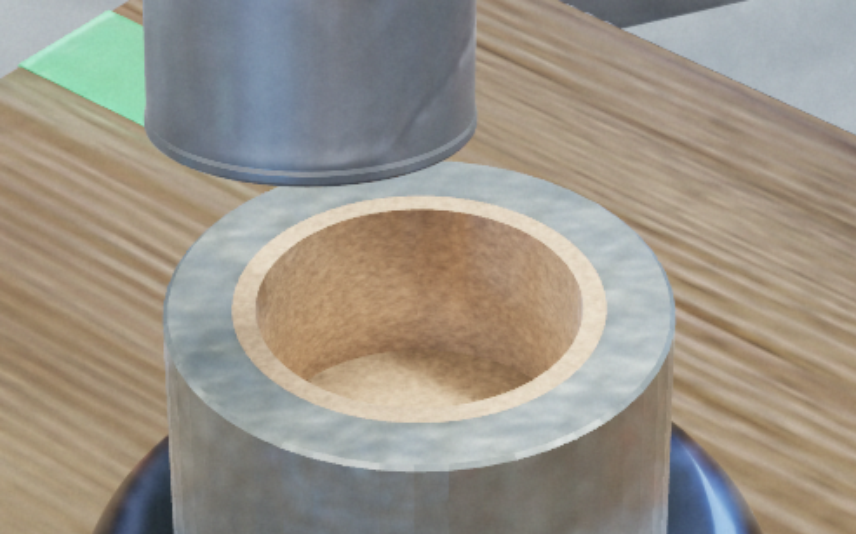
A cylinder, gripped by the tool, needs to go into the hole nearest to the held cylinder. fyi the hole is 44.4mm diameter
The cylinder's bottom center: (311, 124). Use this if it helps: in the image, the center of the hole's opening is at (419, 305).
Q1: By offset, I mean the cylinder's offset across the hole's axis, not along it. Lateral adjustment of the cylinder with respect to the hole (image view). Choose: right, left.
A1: Right
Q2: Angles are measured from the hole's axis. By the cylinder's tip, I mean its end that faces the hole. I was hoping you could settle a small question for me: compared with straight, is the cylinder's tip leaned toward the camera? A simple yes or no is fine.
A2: Yes
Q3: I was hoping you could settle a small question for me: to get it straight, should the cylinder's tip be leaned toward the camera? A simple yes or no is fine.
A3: No
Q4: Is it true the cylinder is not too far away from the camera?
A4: Yes
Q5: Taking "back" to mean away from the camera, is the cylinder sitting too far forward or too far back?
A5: too far forward
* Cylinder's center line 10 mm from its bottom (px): (310, 51)
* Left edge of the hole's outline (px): (254, 307)
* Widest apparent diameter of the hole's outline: 328 px
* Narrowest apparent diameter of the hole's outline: 198 px
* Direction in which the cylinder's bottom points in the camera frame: [-0.01, 0.90, 0.43]
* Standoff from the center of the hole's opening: 35.7 mm
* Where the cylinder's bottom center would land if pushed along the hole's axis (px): (316, 344)
